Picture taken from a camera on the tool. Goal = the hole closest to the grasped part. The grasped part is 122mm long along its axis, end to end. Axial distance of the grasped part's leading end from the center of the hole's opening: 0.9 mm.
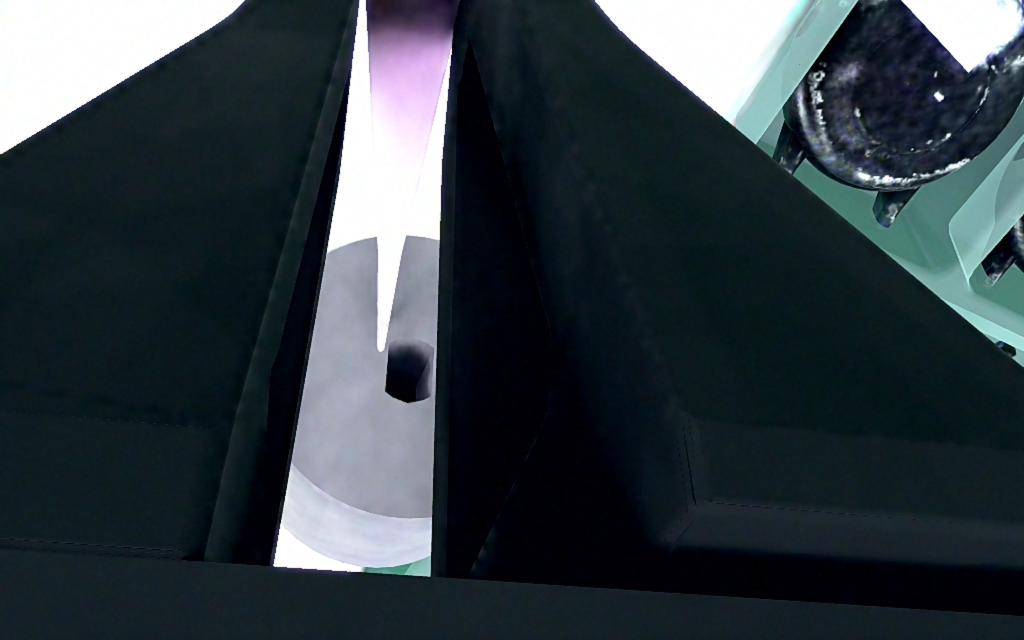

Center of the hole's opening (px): (409, 369)
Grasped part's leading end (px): (381, 334)
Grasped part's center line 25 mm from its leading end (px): (392, 225)
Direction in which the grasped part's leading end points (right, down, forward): [-0.15, 0.57, 0.81]
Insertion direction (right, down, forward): [-0.23, 0.36, 0.90]
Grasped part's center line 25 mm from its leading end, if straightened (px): (404, 264)
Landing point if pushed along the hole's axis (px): (380, 337)

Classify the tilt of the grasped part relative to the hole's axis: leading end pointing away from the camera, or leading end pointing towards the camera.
Towards

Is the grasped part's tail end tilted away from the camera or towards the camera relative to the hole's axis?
Away

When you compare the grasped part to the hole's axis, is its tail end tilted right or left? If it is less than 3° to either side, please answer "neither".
Left

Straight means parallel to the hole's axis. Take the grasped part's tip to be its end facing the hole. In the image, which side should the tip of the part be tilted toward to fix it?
Left

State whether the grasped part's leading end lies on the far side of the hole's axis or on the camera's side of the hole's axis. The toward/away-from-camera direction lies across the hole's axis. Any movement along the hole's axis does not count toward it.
Far side
